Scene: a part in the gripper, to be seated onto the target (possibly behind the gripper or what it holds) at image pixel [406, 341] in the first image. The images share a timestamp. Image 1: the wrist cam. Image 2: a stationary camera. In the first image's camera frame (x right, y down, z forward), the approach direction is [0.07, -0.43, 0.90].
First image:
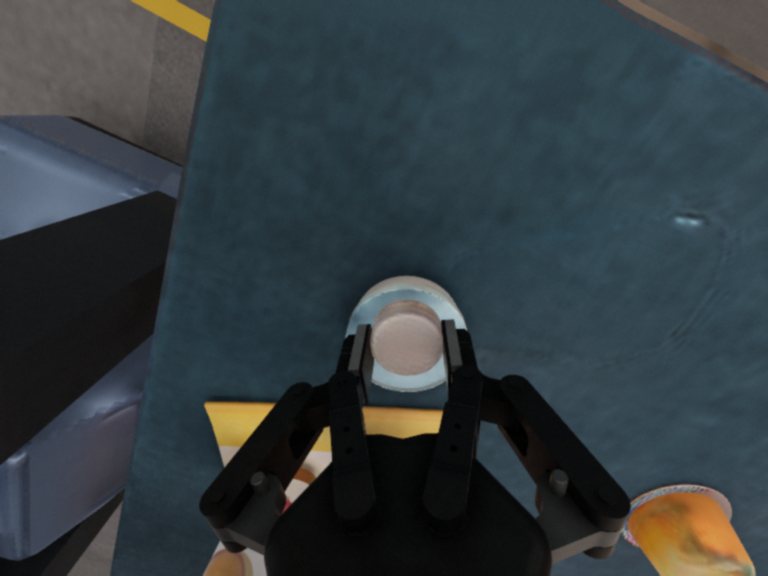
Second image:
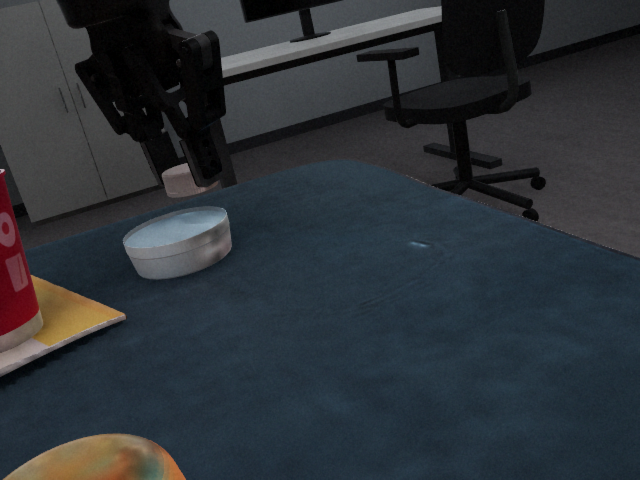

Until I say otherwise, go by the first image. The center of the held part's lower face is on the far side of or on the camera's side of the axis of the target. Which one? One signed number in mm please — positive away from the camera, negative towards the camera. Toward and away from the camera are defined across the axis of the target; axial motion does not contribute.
-23.3

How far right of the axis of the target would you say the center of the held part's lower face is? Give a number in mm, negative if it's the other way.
0.5
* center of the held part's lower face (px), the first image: (407, 330)
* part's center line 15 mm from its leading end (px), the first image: (406, 344)
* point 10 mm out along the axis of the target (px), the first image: (406, 350)
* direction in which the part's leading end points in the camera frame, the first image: [0.08, -0.42, 0.91]
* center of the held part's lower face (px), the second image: (192, 189)
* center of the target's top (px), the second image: (176, 229)
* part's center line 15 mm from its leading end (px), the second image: (187, 170)
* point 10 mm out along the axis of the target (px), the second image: (172, 217)
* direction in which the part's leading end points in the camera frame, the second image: [0.20, 0.92, 0.34]
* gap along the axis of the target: 23.8 mm
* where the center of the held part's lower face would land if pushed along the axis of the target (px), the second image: (201, 218)
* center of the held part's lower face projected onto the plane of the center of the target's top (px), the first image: (407, 309)
